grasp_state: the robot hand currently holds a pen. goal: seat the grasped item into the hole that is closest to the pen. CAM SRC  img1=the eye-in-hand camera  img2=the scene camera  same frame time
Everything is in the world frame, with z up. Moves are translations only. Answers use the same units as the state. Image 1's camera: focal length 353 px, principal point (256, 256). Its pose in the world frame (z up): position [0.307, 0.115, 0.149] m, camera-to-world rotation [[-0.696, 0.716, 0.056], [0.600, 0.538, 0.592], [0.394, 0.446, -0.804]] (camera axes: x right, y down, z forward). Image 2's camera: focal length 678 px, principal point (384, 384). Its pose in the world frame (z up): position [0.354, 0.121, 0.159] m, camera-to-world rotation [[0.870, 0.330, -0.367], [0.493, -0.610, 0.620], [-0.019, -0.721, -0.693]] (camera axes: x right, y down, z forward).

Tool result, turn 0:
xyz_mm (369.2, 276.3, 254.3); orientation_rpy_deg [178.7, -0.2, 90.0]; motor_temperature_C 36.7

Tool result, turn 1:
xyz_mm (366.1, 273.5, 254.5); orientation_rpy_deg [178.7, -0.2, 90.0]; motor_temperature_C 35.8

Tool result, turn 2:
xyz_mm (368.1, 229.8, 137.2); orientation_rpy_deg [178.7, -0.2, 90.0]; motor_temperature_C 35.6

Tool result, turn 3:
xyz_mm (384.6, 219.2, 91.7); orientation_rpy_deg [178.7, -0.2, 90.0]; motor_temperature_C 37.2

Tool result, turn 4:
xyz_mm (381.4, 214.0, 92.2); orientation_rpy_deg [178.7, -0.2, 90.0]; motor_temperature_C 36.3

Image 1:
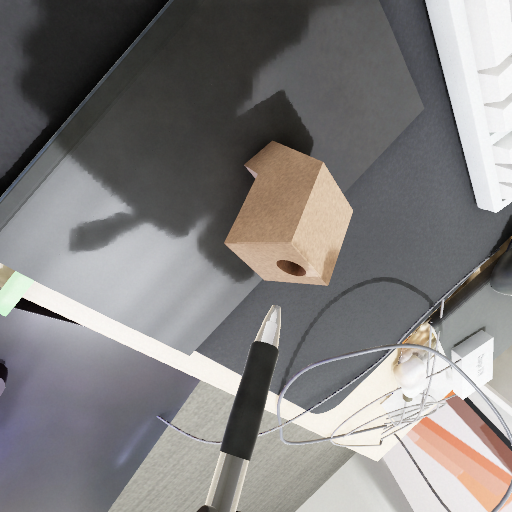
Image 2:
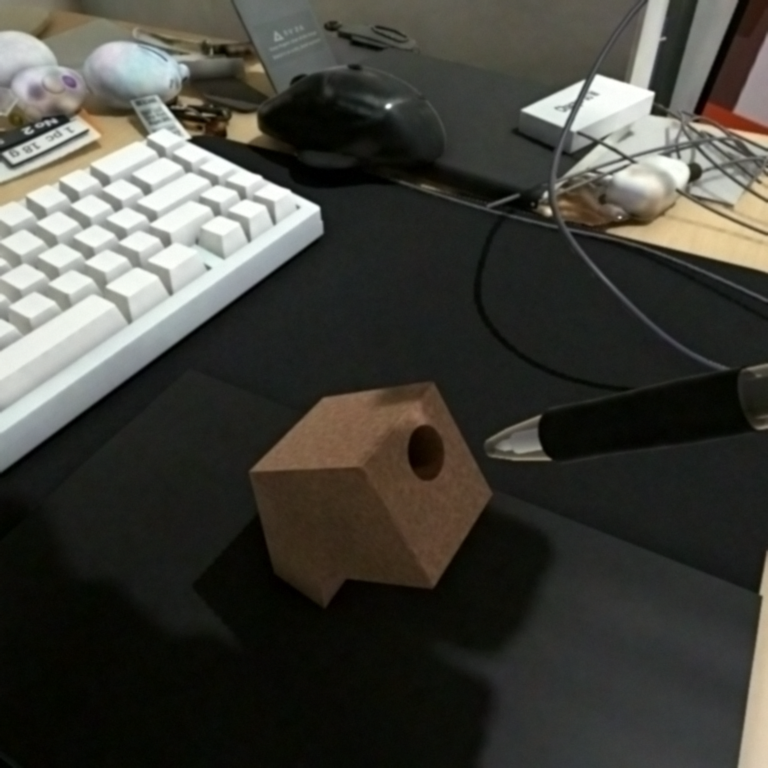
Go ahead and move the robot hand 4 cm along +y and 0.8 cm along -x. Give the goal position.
(373.4, 254.0, 92.2)
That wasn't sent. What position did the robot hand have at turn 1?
(366.1, 273.5, 254.5)
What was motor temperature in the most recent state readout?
36.3 C
